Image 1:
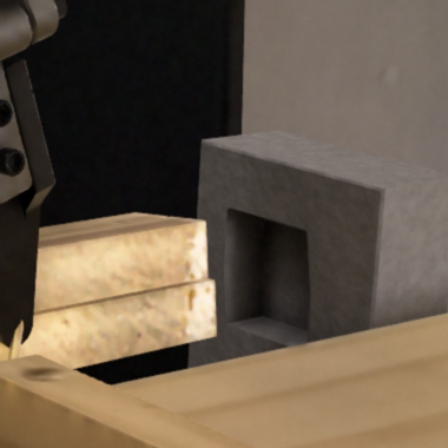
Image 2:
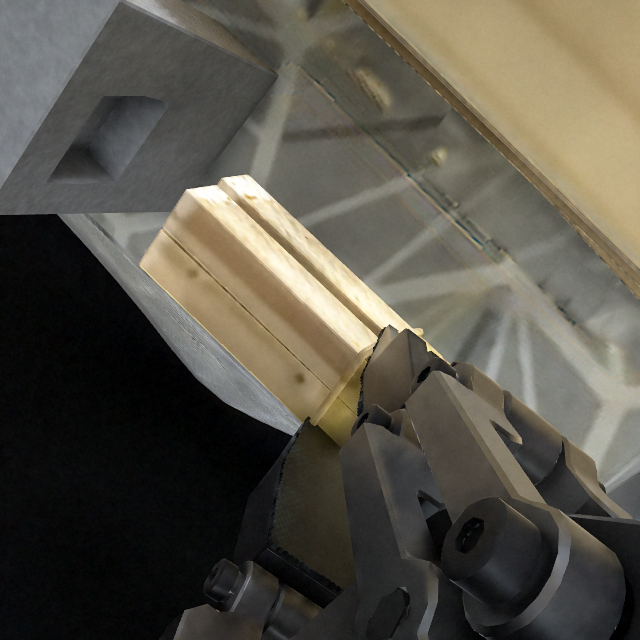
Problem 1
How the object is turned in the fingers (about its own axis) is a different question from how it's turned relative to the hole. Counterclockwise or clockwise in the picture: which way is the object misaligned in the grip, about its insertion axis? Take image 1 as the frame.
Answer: counterclockwise
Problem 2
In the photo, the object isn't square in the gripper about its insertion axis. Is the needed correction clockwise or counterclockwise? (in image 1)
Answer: Clockwise
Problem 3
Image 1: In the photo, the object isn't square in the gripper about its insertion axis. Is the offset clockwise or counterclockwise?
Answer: Counterclockwise
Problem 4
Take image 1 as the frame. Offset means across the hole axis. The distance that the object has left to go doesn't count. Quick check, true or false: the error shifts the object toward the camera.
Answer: True
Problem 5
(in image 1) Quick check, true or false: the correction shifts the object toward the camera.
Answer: False
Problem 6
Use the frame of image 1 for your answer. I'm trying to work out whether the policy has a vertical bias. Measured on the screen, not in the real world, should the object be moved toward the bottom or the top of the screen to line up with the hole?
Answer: Bottom
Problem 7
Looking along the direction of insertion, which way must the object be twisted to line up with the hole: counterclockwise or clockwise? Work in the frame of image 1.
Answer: clockwise
